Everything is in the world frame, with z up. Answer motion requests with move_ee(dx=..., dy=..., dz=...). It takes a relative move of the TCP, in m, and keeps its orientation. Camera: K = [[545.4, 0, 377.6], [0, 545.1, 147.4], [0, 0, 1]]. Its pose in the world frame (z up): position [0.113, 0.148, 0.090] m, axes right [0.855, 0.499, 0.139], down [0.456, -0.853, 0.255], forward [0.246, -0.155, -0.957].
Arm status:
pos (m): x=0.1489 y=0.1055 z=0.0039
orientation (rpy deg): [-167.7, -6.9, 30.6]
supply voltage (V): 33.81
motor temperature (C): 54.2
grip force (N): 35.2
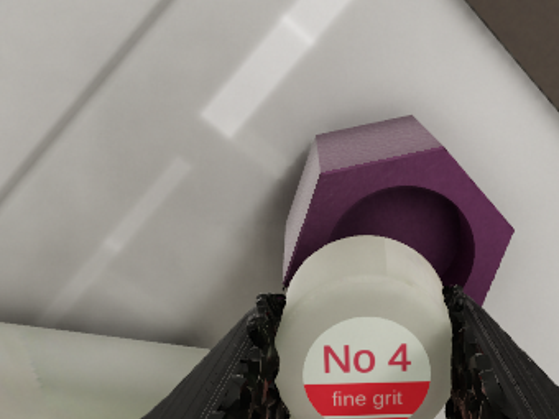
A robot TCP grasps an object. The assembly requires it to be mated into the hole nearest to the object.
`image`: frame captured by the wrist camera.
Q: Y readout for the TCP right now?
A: 0.1055 m

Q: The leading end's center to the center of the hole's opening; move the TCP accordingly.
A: move_ee(dx=0.0062, dy=0.0077, dz=-0.0141)

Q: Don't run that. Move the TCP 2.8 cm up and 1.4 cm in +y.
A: move_ee(dx=0.0000, dy=0.0140, dz=0.0280)

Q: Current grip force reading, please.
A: 35.2 N
